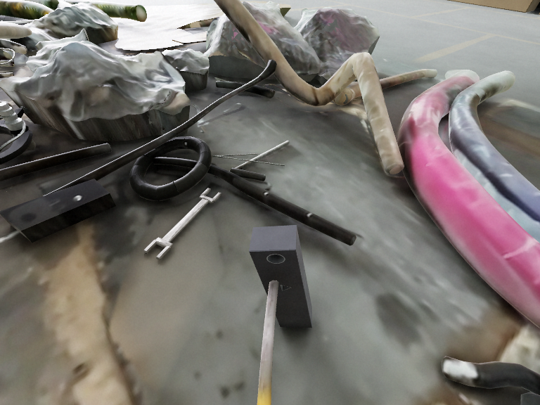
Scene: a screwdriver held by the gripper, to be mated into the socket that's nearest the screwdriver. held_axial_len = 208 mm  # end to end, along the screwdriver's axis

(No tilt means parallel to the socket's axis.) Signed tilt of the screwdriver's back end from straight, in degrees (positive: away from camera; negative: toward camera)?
+3°
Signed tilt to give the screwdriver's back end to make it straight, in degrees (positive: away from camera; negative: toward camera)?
-3°
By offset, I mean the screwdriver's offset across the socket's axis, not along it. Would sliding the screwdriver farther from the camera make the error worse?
Yes
